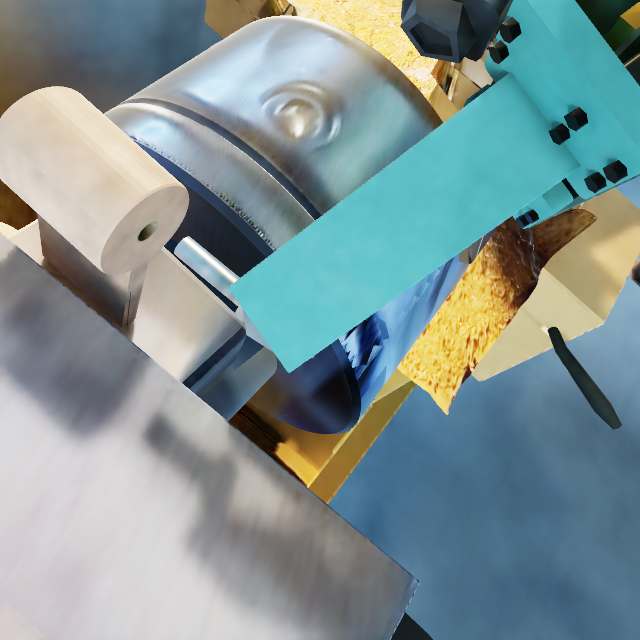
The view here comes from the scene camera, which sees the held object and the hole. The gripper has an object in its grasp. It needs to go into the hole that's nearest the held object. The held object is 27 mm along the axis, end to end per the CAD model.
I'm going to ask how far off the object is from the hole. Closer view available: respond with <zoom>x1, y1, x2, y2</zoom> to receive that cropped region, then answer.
<zoom>120, 180, 260, 320</zoom>
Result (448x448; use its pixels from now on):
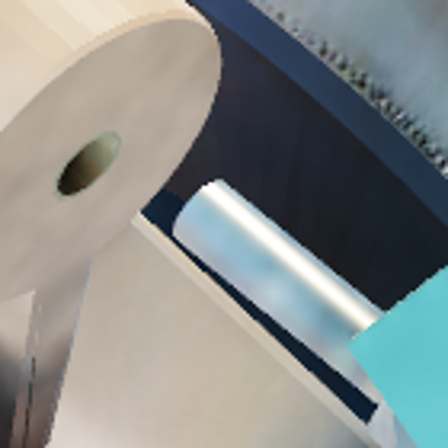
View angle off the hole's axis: 67°
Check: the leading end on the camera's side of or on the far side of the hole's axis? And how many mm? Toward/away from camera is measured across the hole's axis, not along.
Camera's side, 7.5 mm
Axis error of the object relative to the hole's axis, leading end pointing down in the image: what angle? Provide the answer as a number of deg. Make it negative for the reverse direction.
3
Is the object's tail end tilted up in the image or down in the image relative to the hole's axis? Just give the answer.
Up
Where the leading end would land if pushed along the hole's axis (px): (87, 109)
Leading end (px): (199, 209)
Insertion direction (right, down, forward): [-0.75, -0.67, 0.04]
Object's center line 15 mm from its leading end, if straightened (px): (337, 333)
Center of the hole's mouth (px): (87, 166)
